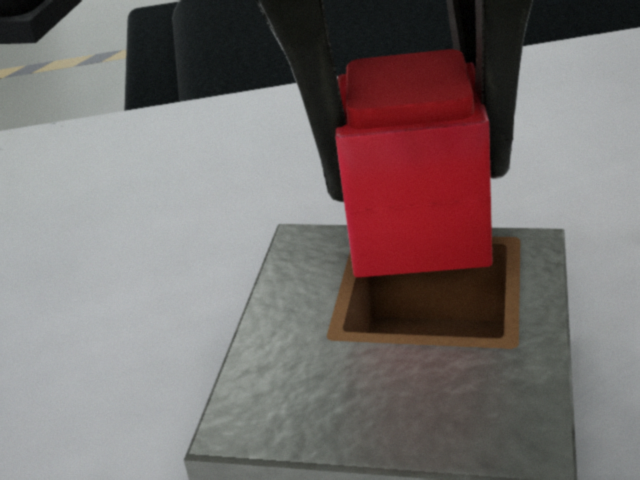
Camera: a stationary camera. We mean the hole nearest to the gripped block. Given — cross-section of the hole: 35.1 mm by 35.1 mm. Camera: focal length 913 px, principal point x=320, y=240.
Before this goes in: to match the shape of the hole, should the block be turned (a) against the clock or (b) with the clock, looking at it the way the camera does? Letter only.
b
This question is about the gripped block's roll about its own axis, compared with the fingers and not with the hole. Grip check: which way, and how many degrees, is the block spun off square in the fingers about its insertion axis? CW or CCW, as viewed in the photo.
CW 6°
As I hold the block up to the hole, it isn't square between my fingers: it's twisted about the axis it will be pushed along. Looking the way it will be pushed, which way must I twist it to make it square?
Counterclockwise
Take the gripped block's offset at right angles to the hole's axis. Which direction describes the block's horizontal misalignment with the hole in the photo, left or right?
Left
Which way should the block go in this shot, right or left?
It should go right.
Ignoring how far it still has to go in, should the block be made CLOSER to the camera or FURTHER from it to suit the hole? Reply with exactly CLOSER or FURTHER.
CLOSER
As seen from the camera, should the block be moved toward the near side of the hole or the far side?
near
